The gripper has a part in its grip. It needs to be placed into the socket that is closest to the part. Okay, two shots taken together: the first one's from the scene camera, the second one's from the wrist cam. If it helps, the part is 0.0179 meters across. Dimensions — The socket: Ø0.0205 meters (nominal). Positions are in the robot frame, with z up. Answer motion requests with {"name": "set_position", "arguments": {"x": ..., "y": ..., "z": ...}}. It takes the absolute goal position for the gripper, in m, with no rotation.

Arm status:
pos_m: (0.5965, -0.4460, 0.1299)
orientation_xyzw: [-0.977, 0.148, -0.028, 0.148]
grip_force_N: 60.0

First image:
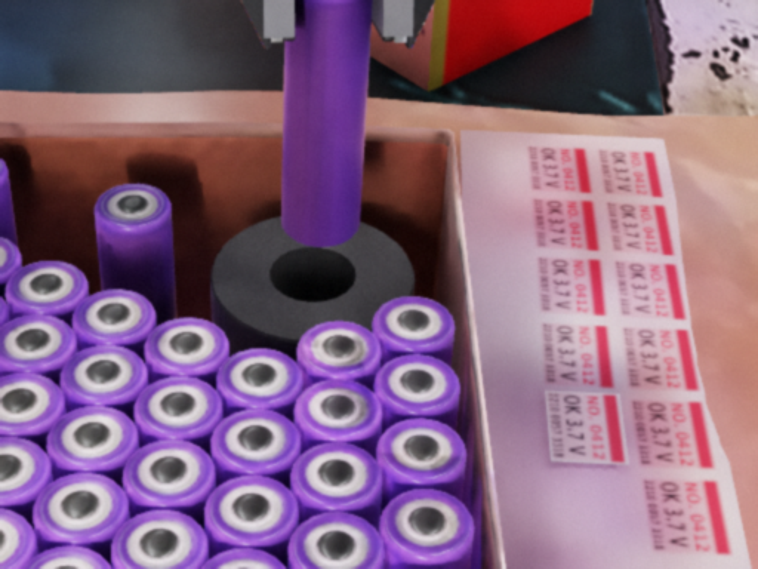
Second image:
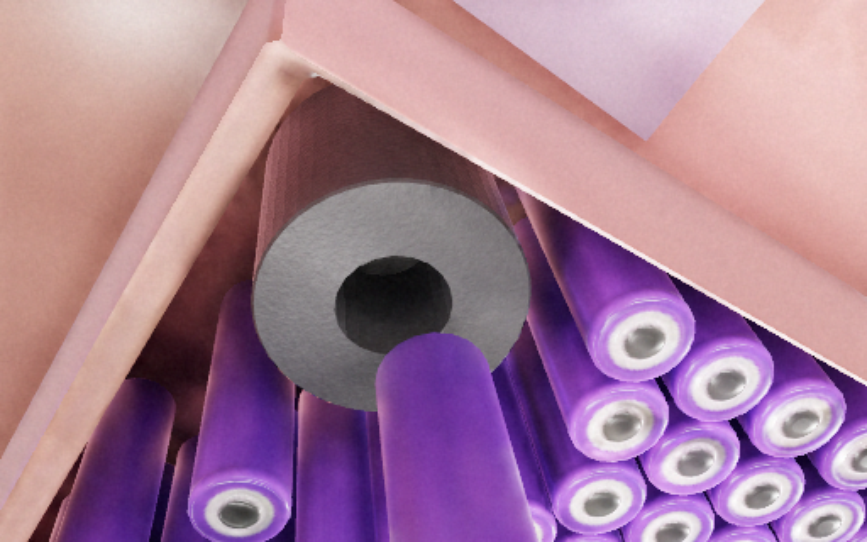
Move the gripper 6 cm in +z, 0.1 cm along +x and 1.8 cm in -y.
{"name": "set_position", "arguments": {"x": 0.5975, "y": -0.4640, "z": 0.1899}}
